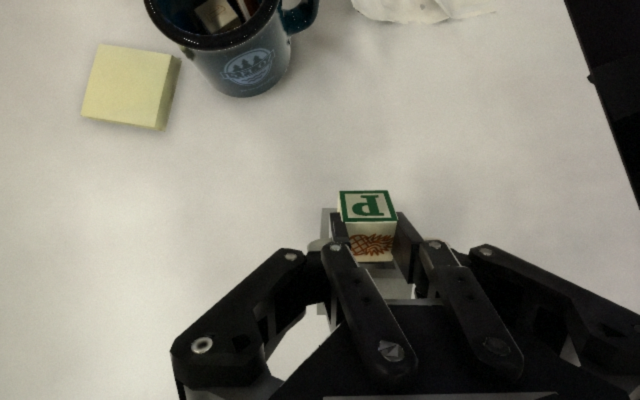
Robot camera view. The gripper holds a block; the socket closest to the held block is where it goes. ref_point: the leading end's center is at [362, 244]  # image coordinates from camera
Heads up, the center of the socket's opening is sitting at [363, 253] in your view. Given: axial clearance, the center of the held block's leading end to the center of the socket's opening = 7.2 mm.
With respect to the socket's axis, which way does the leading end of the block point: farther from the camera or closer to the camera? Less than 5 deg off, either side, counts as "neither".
Farther

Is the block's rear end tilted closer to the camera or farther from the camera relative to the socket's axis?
Closer

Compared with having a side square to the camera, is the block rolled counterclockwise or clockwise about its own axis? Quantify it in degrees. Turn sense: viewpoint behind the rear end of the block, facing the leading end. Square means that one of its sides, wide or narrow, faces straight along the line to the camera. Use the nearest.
12 deg counterclockwise

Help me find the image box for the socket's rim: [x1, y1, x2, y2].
[335, 240, 396, 269]

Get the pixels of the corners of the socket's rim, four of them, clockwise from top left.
[335, 240], [386, 240], [396, 269], [336, 268]

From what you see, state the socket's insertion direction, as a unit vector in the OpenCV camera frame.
[0.00, 0.94, 0.35]

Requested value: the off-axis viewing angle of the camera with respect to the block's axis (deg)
47

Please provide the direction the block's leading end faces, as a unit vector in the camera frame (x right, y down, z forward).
[0.00, 0.81, 0.58]

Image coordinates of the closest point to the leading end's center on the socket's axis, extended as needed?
[363, 243]

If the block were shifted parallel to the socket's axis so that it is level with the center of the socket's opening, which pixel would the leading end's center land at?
[362, 254]

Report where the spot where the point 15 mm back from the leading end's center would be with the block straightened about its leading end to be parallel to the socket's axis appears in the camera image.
[363, 221]
